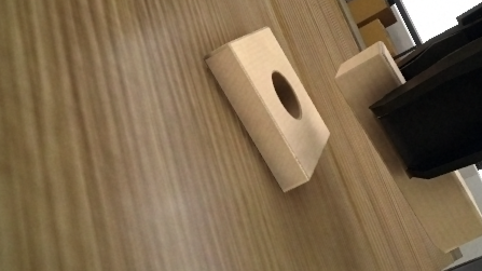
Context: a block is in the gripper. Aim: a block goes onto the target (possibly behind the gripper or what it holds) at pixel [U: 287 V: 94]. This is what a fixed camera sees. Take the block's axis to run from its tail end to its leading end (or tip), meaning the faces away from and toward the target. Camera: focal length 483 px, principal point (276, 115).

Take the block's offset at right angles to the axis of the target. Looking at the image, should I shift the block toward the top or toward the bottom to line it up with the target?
Shift it toward the top of the image.
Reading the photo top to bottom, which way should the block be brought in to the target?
Toward the top
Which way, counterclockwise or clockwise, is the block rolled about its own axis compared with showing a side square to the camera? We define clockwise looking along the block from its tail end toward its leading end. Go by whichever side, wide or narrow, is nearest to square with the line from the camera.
Counterclockwise
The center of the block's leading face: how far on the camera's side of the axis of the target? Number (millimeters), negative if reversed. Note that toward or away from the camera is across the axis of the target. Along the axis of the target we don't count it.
-3.0
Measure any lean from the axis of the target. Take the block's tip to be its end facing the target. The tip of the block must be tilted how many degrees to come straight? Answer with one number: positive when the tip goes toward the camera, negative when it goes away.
-4°
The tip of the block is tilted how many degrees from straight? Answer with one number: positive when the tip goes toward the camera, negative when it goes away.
+4°
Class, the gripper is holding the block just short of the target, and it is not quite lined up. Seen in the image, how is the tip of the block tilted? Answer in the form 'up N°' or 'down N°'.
down 4°
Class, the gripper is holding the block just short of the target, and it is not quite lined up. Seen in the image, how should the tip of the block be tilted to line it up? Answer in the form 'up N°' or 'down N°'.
up 4°
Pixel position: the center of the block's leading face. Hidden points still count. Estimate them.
(385, 155)
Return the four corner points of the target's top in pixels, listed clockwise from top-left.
(227, 41), (268, 24), (331, 134), (310, 182)
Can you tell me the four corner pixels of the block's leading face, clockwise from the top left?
(337, 66), (429, 214), (441, 258), (330, 81)
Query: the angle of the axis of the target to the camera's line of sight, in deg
72
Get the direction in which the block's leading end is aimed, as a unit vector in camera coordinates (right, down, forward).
[-0.82, 0.50, 0.28]
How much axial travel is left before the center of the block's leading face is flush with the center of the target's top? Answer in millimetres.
19.0 mm
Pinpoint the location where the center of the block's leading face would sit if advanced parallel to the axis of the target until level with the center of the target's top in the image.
(332, 179)
